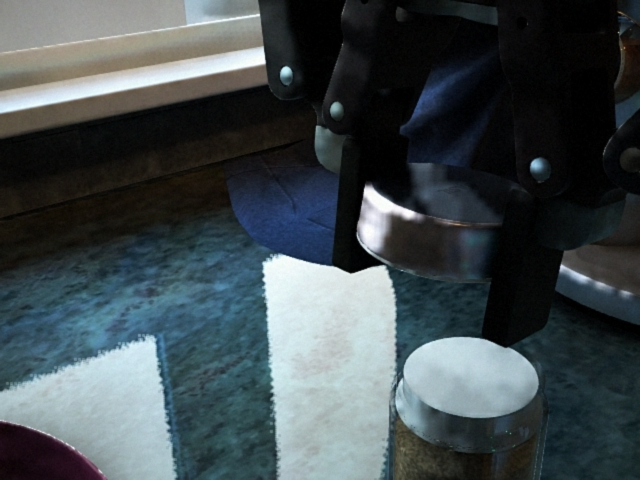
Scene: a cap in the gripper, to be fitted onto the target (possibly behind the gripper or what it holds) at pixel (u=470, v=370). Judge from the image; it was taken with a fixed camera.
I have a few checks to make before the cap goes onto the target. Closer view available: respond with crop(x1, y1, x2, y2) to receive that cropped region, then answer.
crop(290, 120, 640, 470)
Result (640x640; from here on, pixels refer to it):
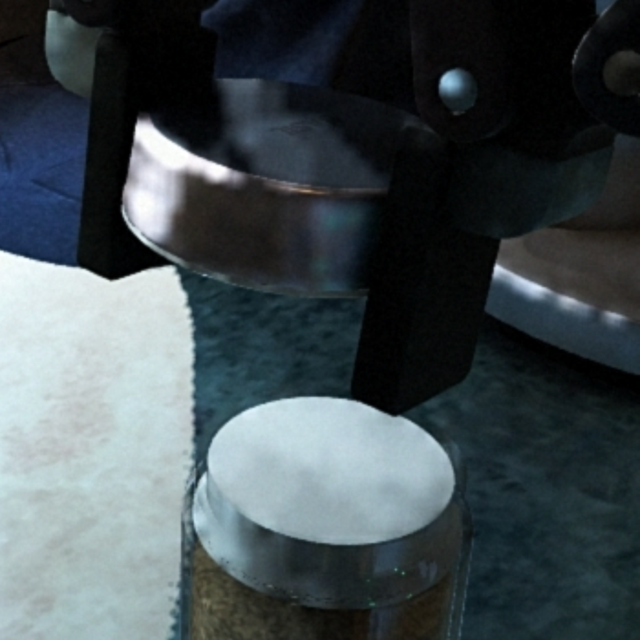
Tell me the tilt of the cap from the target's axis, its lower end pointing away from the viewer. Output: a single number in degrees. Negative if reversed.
-3
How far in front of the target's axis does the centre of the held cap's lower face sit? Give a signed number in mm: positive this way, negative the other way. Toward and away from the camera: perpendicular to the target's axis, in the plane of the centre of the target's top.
-1.9
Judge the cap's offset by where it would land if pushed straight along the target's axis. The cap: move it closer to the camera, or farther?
Closer
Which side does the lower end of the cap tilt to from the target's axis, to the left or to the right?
Left
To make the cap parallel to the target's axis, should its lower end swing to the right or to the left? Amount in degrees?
Right, 7°
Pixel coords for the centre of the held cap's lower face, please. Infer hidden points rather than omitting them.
(278,226)
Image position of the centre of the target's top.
(329,458)
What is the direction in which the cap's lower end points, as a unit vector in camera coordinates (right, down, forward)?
[-0.10, 0.91, 0.41]
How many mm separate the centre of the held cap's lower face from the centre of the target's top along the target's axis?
37.7 mm
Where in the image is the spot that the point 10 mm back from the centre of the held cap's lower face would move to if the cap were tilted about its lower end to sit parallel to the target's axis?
(281,161)
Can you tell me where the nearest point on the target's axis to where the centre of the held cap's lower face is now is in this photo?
(345,235)
